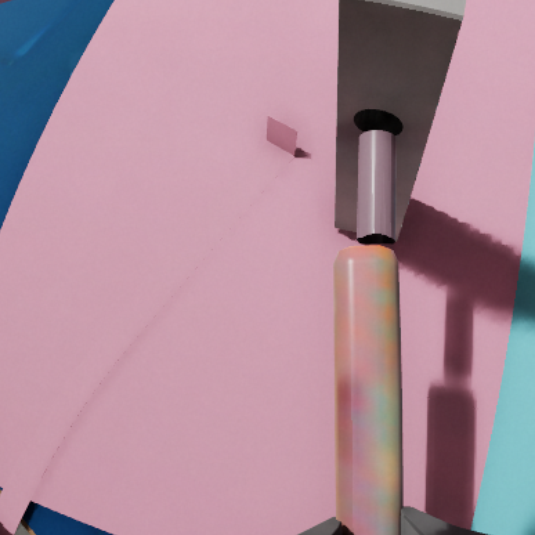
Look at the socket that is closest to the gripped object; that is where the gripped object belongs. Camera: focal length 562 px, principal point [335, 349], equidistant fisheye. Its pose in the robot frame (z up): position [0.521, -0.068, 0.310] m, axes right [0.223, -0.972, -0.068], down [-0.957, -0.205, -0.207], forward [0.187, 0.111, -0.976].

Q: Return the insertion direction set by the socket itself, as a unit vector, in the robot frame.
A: [1.00, 0.00, 0.00]
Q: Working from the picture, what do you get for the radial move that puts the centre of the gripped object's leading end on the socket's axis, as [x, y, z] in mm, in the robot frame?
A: [0.0, 0.6, 0.3]
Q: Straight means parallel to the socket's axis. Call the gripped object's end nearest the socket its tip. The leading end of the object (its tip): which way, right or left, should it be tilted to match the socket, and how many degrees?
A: Right, 13°
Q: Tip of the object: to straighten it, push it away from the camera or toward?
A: Away
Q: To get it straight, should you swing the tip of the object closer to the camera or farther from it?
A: farther
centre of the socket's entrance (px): [378, 123]
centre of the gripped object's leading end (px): [377, 137]
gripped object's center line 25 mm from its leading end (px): [380, 236]
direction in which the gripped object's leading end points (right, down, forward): [0.00, -1.00, 0.10]
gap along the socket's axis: 0.40 cm
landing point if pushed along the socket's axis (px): [380, 124]
